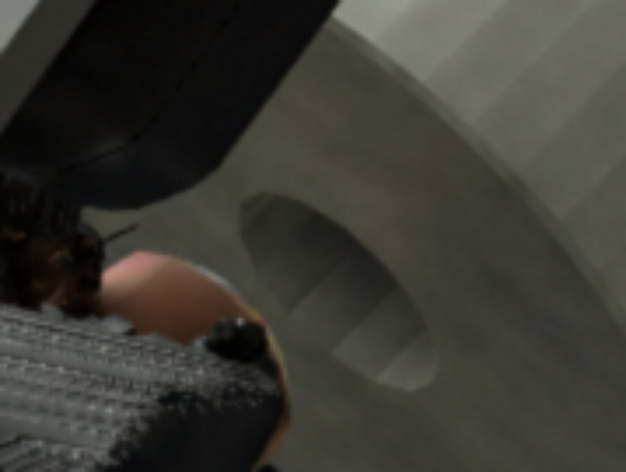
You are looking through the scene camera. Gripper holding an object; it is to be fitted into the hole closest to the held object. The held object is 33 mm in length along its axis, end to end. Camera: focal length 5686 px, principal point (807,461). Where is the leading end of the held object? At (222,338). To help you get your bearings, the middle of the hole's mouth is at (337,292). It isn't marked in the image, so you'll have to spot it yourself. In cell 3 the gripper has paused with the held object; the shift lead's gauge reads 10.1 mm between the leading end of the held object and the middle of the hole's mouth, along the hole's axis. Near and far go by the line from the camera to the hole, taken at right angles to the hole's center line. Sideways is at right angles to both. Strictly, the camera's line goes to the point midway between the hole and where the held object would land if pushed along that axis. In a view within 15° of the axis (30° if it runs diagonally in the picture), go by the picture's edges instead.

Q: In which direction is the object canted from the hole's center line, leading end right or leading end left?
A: Right

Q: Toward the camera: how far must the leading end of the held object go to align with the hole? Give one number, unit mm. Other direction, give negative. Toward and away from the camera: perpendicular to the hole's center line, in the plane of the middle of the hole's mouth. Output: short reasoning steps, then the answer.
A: Leading end at (222,338), hole at (337,292)
Gap along the axis ≈ 10.1 mm
Pushed straight in, it lands at (322,238)
Its miss has a component of 28.0 px toward the camera
Scale that way ≈ 6.09 px/mm
Offset = 28.0 / 6.09 = 4.6 mm
Answer: -4.6

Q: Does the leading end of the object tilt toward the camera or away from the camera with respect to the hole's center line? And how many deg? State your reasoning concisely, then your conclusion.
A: If it were straight, the object would be seen about 67° from end-on
It's seen about 58° from end-on
Its tail end leans 67 - 58 = 9° toward the camera, so its leading end points away from the camera
Answer: Away, 9°

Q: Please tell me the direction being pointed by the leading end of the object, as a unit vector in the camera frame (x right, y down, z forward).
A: [0.61, -0.54, 0.58]

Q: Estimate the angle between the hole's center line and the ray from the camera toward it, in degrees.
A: 66°
